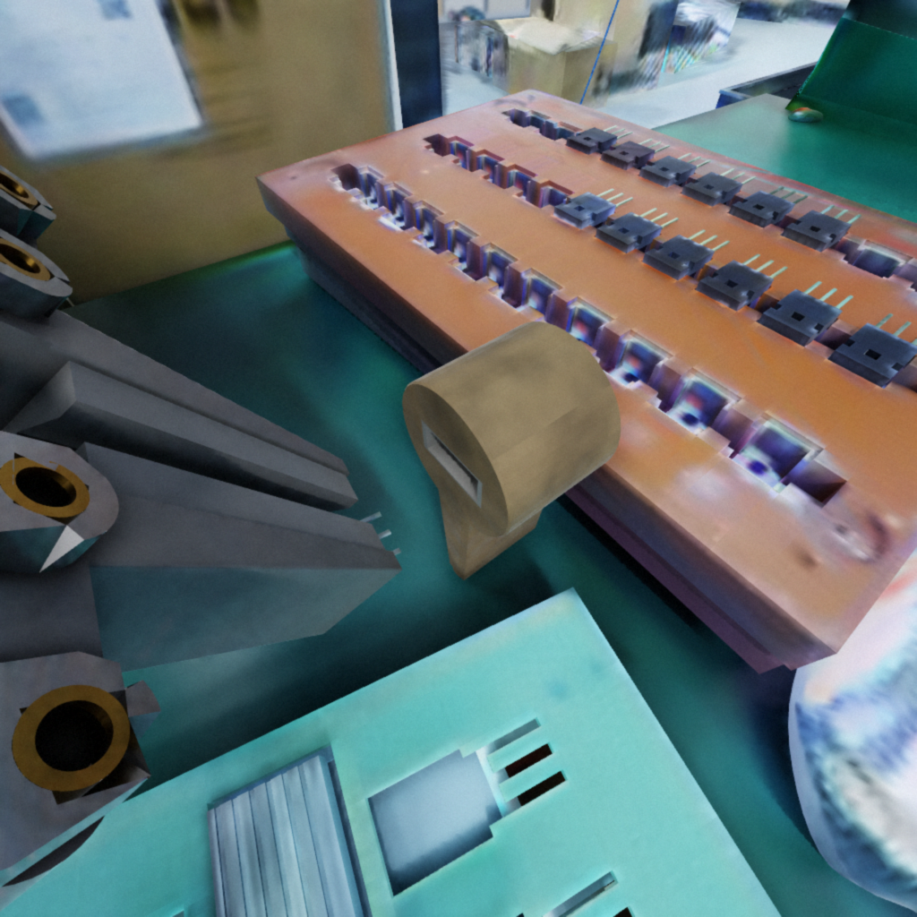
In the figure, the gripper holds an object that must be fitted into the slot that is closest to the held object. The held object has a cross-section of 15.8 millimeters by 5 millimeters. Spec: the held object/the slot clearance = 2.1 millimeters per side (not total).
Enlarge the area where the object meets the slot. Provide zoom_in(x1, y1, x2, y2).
zoom_in(320, 390, 560, 630)
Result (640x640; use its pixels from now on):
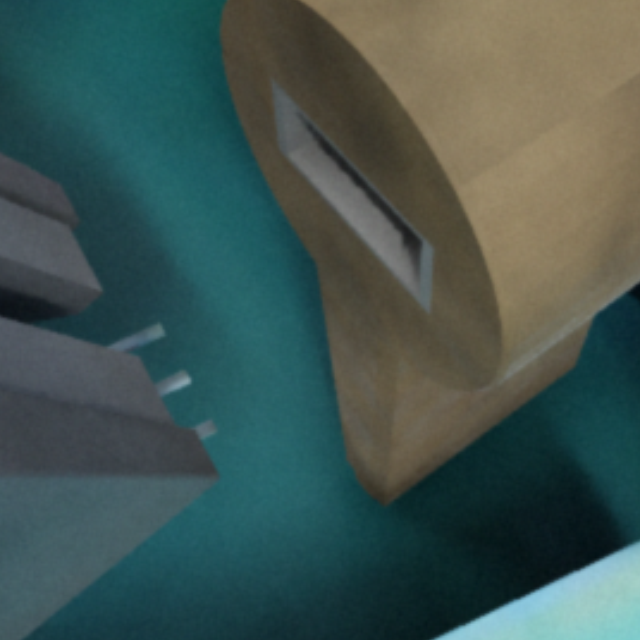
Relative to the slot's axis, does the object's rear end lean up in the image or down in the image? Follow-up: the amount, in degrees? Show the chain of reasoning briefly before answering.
Leading end at (187, 376)
10 mm back along its center line: (84, 425)
If it were straight, that would be at (91, 438)
The difference has a component of 15.0 px up in the image
At about 11.37 px/mm, that's 15.0 / 11.37 = 1.3 mm
Its rear end leans asin(1.3 / 10) = 7° that way, so its leading end points down in the image
Answer: up, 7 degrees
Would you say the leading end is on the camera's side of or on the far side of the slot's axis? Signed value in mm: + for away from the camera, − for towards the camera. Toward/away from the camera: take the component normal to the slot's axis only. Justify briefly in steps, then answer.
Leading end at (187, 376), slot at (349, 194)
Gap along the axis ≈ 18.4 mm
Pushed straight in, it lands at (350, 271)
Its miss has a component of 40.3 px away from the camera
Scale that way ≈ 3.46 px/mm
Offset = 40.3 / 3.46 = 11.6 mm
Answer: 11.6
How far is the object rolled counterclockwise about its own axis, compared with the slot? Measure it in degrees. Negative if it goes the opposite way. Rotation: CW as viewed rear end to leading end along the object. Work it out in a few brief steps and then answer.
Across its leading end, its midline runs from (160, 324) to (216, 429)
Matched to the slot, that would run from (160, 326) to (216, 428)
So it's rolled about 4° clockwise
Answer: -4
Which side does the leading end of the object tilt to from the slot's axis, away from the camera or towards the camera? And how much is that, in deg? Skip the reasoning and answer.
towards, 1 degree
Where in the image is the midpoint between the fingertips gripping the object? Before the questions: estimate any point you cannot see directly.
(11, 399)
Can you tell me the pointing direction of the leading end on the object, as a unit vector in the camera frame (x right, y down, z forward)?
[0.86, -0.38, 0.34]
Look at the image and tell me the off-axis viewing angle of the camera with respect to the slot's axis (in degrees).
71 degrees
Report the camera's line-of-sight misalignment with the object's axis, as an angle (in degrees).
82 degrees
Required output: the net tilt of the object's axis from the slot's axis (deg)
8 degrees
